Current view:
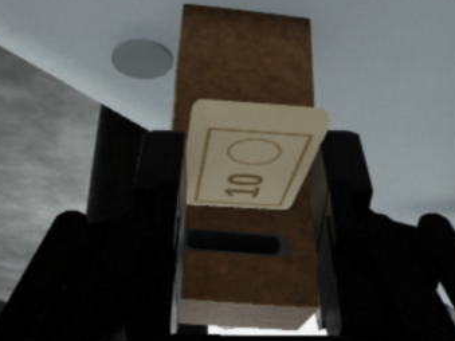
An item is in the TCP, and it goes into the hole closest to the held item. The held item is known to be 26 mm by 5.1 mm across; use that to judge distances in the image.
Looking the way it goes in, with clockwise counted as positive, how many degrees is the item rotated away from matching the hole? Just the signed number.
-2
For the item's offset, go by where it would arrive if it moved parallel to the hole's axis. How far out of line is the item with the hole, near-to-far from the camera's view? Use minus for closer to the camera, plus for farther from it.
-5.7 mm
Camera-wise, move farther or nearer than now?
Farther
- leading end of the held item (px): (235, 200)
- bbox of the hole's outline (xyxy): [186, 230, 279, 254]
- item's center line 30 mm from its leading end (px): (256, 132)
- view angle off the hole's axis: 23°
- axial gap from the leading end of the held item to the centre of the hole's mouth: 37.5 mm
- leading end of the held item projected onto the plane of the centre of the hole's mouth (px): (215, 255)
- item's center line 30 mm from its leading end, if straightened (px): (258, 135)
